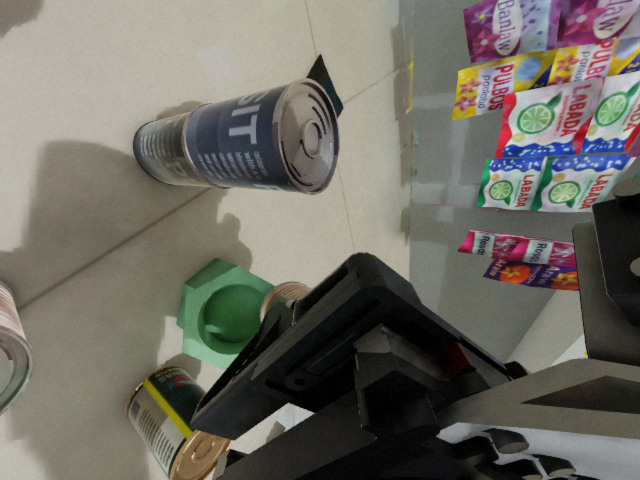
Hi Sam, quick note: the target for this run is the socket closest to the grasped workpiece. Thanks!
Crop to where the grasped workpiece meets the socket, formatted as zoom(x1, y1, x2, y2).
zoom(180, 210, 420, 450)
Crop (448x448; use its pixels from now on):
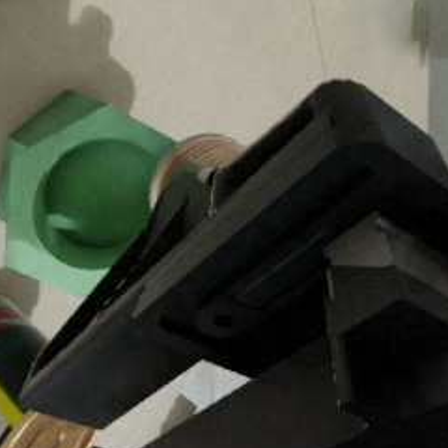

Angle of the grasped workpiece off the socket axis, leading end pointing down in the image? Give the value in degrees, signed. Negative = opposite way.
-3.7

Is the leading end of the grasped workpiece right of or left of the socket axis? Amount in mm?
Right, 45.8 mm

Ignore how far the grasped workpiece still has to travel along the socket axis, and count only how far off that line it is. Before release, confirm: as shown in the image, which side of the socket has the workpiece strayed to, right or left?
Right

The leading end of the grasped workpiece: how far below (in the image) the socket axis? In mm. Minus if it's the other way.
-3.9

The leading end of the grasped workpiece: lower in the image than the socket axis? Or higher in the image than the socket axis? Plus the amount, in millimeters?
Higher, 3.9 mm
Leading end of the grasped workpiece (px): x=205, y=189
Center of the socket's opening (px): x=104, y=202
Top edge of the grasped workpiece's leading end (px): x=207, y=133
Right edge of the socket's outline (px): x=169, y=197
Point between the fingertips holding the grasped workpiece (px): x=248, y=188
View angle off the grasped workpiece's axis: 22.1°

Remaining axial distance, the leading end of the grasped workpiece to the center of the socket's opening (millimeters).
Can't tell exactly from nearly end-on: about 0 to 15 mm. A side view would settle it.
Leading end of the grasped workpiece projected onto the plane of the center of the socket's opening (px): x=203, y=187
